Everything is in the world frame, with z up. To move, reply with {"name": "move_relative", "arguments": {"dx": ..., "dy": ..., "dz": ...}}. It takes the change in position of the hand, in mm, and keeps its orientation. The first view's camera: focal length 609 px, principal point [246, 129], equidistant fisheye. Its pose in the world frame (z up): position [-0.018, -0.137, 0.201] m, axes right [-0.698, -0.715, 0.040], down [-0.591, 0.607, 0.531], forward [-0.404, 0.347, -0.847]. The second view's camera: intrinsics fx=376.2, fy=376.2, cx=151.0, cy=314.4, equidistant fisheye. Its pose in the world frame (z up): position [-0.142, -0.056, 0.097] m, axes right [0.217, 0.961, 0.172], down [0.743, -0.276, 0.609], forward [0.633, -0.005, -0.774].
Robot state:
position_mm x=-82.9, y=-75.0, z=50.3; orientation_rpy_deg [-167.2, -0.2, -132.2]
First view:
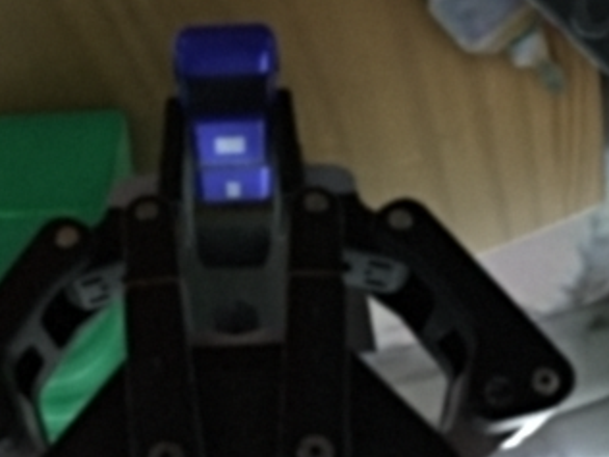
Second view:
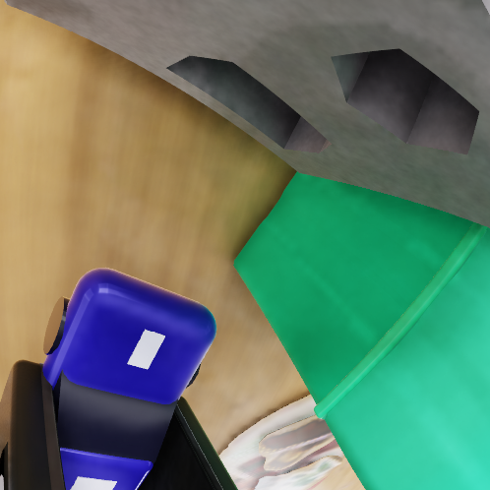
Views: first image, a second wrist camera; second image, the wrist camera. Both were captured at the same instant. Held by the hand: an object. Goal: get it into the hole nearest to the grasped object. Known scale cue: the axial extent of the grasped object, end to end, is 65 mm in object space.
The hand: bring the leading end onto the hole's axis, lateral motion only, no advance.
{"name": "move_relative", "arguments": {"dx": 1.0, "dy": 0.2, "dz": -2.7}}
